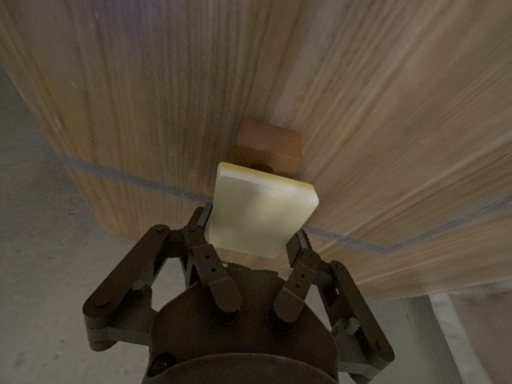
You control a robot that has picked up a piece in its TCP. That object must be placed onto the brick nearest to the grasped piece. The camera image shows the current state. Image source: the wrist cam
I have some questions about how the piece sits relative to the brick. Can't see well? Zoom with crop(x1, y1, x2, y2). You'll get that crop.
crop(180, 80, 360, 260)
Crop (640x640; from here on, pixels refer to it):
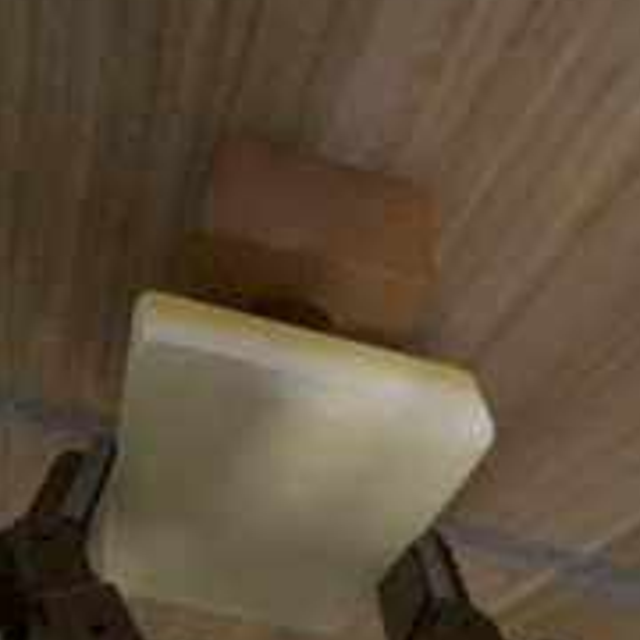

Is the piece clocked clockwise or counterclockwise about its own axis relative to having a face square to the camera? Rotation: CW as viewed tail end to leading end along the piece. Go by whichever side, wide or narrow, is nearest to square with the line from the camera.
Clockwise

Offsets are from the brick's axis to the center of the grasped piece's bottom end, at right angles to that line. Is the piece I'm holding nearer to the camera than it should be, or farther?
It's farther than it should be.

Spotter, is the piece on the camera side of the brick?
No

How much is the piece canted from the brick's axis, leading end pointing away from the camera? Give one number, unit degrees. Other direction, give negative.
3

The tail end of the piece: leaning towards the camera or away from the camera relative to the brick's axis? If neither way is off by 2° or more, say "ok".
Towards

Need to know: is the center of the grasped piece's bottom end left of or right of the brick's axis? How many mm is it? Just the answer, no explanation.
0.0 mm

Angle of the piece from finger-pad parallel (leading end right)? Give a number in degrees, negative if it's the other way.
0

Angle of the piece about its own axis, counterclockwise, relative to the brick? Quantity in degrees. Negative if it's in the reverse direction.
-1

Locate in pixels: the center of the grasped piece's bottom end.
(257,469)

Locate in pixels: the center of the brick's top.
(267,403)

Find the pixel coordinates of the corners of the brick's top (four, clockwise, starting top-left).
(195,222), (440,284), (311,516), (152,482)

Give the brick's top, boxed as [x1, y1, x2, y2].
[152, 222, 440, 516]

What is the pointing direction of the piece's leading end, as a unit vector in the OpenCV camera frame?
[0.10, -0.73, 0.68]

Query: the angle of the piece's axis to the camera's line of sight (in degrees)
53°

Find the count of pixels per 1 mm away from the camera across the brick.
2.4

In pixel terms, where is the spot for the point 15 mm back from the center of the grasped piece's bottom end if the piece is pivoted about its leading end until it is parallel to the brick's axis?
(249,520)

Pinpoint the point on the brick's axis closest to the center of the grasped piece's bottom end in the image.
(260,450)

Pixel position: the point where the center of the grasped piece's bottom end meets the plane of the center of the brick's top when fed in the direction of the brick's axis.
(264,423)
